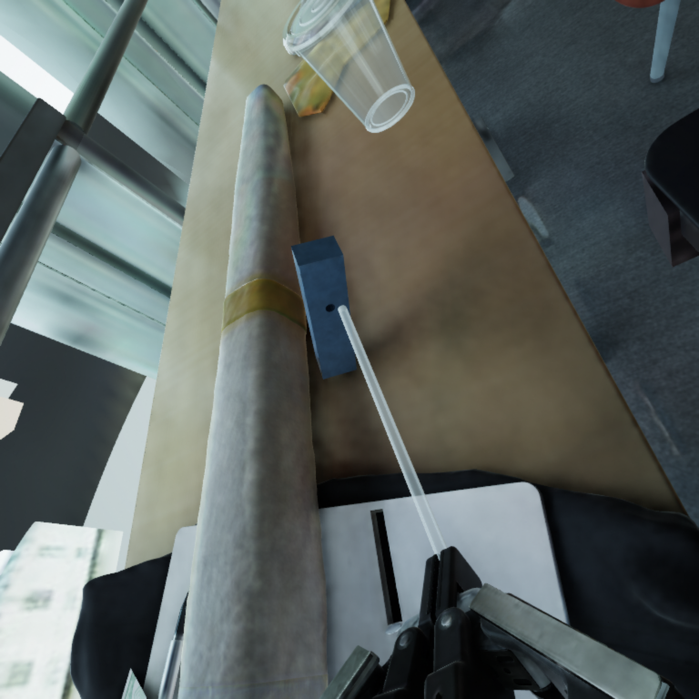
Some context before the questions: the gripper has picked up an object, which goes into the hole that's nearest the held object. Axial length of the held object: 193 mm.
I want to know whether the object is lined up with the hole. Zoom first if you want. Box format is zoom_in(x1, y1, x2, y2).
zoom_in(290, 270, 390, 370)
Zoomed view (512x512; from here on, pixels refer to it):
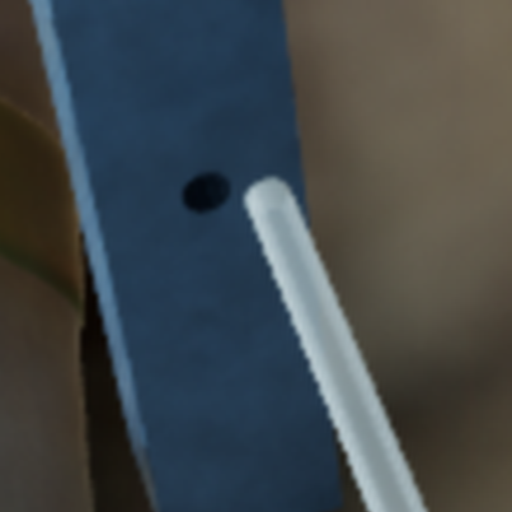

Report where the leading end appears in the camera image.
[267, 195]

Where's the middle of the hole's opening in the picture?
[206, 193]

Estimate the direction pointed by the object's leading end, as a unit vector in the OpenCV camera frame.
[-0.28, -0.71, 0.65]

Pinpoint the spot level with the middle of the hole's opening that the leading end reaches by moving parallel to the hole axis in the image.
[265, 190]

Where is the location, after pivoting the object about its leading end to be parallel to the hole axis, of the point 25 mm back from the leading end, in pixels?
[324, 322]

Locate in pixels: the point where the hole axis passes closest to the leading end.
[208, 198]

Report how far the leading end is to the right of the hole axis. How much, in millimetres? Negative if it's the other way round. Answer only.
+7

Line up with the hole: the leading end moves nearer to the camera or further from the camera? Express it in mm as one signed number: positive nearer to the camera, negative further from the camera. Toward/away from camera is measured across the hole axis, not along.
+4
